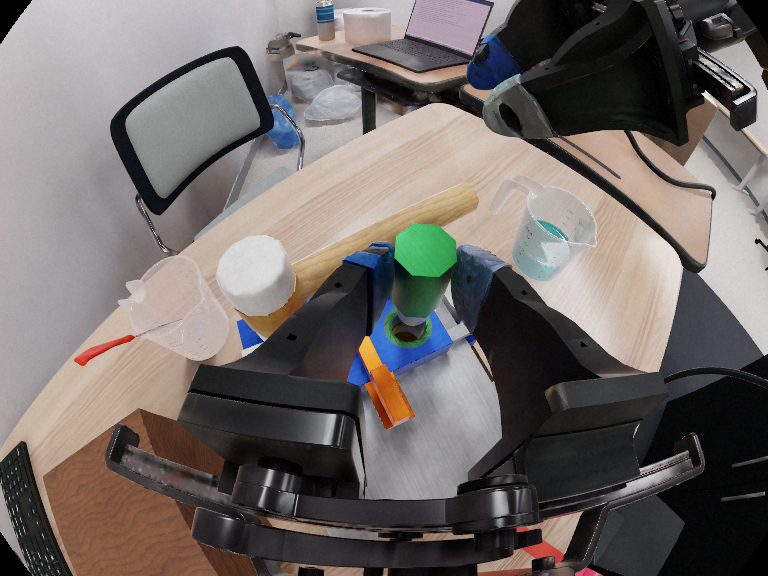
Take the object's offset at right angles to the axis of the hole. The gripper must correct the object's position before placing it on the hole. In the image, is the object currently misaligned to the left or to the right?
To the right

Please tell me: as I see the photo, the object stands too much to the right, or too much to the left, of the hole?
Too much to the right

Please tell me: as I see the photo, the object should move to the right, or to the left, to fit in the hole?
To the left

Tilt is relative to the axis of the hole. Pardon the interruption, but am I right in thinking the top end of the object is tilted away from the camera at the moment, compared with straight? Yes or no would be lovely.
No

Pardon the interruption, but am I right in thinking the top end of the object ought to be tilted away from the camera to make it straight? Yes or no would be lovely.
Yes

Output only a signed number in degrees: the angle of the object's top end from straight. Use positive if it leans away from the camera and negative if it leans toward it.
-5.6

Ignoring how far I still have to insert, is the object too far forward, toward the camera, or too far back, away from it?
It's too far back.
